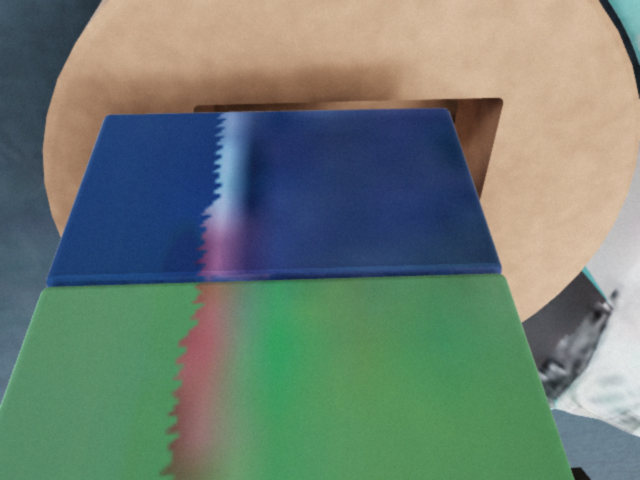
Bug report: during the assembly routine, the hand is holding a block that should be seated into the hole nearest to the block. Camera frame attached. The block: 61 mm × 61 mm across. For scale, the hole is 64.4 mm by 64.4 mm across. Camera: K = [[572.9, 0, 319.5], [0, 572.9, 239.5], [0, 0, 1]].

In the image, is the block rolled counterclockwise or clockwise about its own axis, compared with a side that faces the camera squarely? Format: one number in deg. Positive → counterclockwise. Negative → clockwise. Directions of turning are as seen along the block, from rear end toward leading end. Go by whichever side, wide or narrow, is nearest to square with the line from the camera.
2.1
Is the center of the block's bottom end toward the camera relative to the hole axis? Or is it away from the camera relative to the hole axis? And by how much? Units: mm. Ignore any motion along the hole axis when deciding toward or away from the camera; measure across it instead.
toward, 10.0 mm
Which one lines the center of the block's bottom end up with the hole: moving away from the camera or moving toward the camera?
away
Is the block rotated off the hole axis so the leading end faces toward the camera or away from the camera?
toward
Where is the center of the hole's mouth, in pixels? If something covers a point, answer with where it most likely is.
(345, 221)
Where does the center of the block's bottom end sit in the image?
(284, 228)
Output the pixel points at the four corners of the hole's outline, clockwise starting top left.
(192, 105), (504, 97), (454, 303), (226, 313)
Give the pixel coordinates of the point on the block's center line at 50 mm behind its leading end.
(285, 458)
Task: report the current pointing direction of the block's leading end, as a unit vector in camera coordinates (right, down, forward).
[-0.04, -0.73, 0.68]
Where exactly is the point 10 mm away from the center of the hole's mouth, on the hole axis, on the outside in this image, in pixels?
(349, 249)
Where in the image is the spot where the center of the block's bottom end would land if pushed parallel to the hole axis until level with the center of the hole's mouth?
(284, 193)
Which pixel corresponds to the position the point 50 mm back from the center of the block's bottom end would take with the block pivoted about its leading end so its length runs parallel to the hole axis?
(288, 445)
